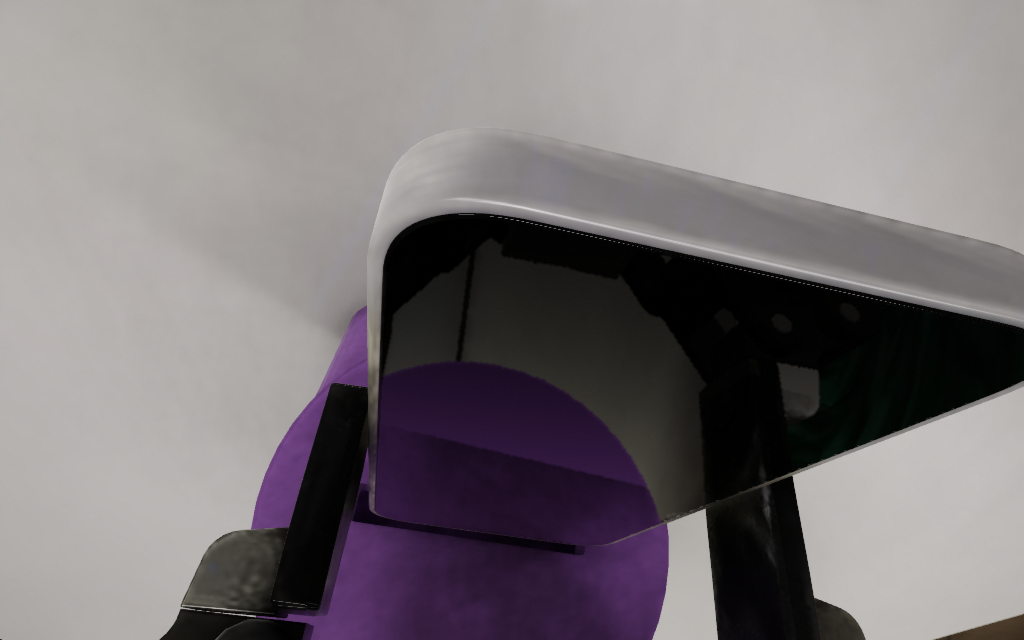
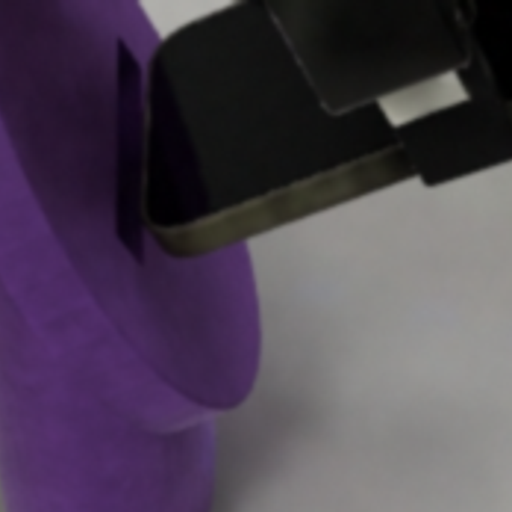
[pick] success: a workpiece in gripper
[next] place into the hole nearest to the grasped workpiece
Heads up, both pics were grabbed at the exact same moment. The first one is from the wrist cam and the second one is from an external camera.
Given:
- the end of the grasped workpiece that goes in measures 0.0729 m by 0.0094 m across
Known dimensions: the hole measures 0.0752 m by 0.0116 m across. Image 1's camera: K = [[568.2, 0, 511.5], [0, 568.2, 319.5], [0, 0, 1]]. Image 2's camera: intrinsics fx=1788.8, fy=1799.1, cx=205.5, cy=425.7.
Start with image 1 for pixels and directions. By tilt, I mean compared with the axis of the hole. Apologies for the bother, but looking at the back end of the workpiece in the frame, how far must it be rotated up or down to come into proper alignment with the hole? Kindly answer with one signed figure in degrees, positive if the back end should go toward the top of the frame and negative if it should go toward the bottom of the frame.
-2°
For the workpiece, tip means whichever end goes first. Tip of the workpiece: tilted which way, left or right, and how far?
3° to the left
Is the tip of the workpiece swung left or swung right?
It's swung left.
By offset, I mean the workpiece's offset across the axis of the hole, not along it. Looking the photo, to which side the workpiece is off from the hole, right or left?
Right
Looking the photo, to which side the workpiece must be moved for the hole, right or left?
Left
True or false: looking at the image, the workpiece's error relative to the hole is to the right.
True
